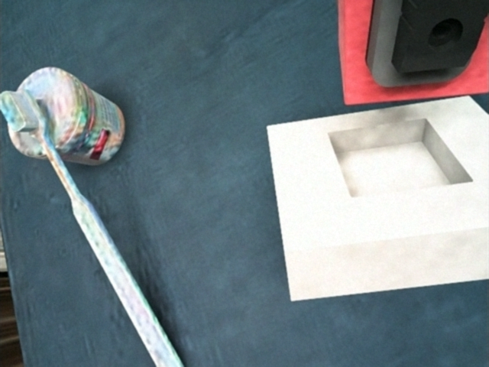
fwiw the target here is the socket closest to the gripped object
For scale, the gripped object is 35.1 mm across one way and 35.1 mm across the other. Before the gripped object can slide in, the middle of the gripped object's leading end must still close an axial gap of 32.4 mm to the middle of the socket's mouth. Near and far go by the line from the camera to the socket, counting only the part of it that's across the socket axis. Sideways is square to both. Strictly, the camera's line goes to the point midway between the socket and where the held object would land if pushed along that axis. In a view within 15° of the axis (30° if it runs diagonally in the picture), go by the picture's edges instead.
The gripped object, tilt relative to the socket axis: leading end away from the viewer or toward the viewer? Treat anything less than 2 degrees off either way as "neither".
Away
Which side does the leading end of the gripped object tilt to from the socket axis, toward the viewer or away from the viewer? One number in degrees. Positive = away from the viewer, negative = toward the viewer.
4
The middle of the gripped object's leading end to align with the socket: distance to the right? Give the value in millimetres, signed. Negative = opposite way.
-0.2
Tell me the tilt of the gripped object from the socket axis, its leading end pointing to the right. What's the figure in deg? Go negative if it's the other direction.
0
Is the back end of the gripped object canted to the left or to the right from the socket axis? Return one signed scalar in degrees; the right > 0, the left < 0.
0
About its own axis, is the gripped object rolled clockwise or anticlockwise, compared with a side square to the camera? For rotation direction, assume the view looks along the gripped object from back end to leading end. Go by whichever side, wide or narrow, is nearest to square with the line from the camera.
Anticlockwise
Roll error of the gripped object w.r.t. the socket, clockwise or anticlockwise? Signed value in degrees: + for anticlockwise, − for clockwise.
-10
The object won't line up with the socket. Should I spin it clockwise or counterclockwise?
Spin it 10° counterclockwise.
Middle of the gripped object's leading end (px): [403, 66]
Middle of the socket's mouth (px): [392, 154]
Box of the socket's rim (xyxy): [327, 118, 474, 197]
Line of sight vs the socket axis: 53 degrees
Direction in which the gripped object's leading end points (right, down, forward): [0.19, 0.70, 0.69]
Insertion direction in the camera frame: [0.15, 0.75, 0.65]
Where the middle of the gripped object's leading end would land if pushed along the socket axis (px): [392, 154]
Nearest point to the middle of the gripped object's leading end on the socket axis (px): [402, 66]
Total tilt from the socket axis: 4 degrees
